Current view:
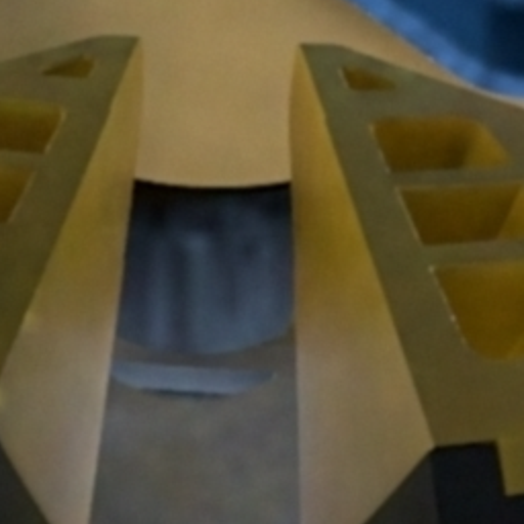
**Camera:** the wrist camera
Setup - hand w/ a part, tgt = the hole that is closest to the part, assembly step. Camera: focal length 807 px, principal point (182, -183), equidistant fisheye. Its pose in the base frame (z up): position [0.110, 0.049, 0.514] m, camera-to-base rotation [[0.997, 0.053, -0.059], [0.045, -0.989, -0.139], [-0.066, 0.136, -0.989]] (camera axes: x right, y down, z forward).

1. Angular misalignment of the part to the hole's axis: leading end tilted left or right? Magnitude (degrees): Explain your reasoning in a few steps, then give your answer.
Leading end at (183, 338)
50 mm back along its center line: (191, 213)
If it were straight, that would be at (188, 218)
The difference has a component of 3.1 px right
At about 7.73 px/mm, that's 3.1 / 7.73 = 0.4 mm
Its rear end leans asin(0.4 / 50) = 0° that way
Final answer: 0°

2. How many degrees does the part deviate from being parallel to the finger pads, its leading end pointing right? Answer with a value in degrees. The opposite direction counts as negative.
-1

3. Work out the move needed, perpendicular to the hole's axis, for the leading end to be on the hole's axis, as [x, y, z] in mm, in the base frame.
[0.3, -0.9, 1.9]

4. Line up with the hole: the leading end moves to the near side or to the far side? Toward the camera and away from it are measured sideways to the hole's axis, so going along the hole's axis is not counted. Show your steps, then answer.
Leading end at (183, 338), hole at (183, 382)
Gap along the axis ≈ 23.6 mm
Pushed straight in, it lands at (182, 373)
Its miss has a component of 9.2 px to the far side
Scale that way ≈ 4.39 px/mm
Offset = 9.2 / 4.39 = 2.1 mm
Final answer: Near side

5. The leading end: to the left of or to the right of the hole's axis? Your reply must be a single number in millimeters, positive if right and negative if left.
-0.3

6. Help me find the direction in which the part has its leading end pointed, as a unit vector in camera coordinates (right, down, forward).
[-0.02, 0.83, 0.55]

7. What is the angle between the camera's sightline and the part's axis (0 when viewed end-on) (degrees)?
20
